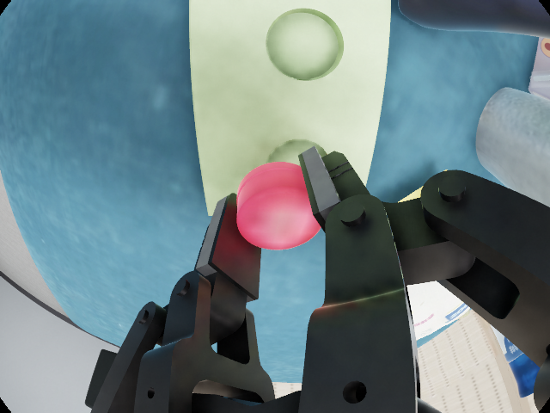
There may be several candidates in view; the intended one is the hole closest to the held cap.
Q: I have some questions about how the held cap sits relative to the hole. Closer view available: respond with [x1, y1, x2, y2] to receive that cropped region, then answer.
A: [160, 90, 350, 280]
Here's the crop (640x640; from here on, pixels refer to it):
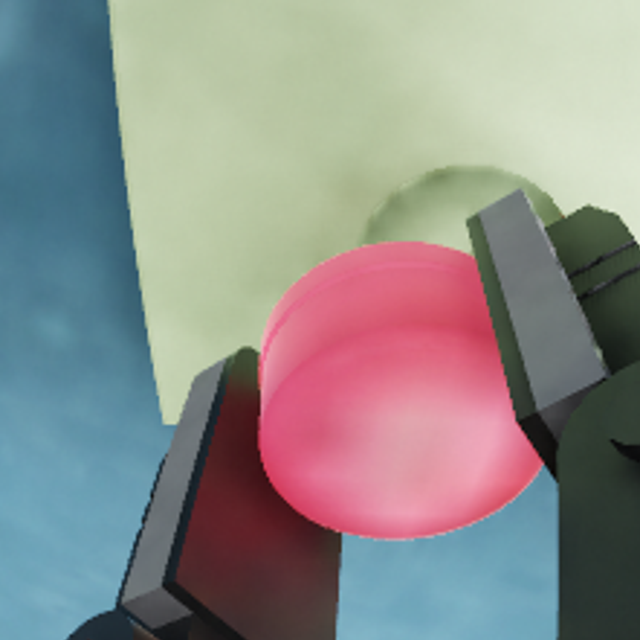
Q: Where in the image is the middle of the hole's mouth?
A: [466, 272]
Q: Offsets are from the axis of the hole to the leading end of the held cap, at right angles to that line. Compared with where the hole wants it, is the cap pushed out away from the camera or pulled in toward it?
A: Pulled in
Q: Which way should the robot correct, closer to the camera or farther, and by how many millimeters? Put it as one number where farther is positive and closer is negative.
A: +3.7 mm
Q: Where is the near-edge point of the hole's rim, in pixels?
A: [454, 165]
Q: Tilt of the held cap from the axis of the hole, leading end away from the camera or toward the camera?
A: toward
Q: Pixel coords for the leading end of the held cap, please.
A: [397, 356]
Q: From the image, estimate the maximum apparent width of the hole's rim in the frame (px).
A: 223 px
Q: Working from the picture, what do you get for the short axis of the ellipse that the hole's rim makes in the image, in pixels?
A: 200 px
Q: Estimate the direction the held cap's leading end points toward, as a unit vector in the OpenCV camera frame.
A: [-0.08, -0.67, 0.74]
